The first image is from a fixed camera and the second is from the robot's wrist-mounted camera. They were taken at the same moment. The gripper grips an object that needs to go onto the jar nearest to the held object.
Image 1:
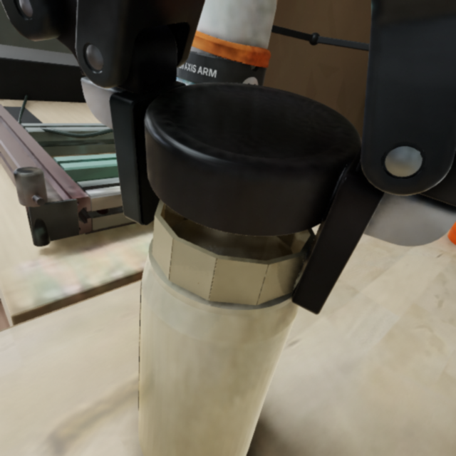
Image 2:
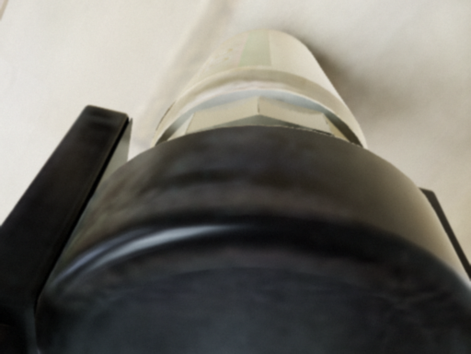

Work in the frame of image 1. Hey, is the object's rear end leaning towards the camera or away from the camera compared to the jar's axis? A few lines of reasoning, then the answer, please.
If it were straight, the object would be seen about 71° from end-on
It's seen about 60° from end-on
Its rear end leans 71 - 60 = 11° towards the camera, so its leading end points away from the camera
So: Towards

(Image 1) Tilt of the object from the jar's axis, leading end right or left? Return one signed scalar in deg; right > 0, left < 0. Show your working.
Leading end at [245, 174]
10 mm back along its center line: [251, 137]
If it were straight, that would be at [253, 135]
The difference has a component of 1.0 px left
At about 4.18 px/mm, that's 1.0 / 4.18 = 0.2 mm
Its rear end leans asin(0.2 / 10) = 1° that way, so its leading end points right
So: +1

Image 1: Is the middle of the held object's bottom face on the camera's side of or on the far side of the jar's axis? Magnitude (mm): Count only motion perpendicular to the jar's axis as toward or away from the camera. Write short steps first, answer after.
Image 1: leading end at [245, 174], jar at [235, 215]
Image 2: leading end at [255, 273], jar at [256, 240]
Let g be the gap along the axis, d the offset away from image 1's camera, and s the offset to the right in image 1
s ≈ 0.1 mm
In image 1 it looks 11.0 mm out along the axis: 0.89 g + 0.45 d = 11.0
In image 2 it looks 4.6 mm out along the axis: 0.56 g - 0.82 d - 0.07 s = 4.6
Solving: g = 11.3 mm, d = 2.1 mm
So: 2.1 mm to the far side
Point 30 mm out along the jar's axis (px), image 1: [260, 97]
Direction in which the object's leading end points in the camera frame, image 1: [-0.12, 0.76, 0.64]
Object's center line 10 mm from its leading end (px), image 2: [255, 339]
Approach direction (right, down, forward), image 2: [0.04, -0.43, 0.90]
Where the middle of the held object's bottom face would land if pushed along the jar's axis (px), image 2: [255, 229]
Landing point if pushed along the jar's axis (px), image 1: [236, 212]
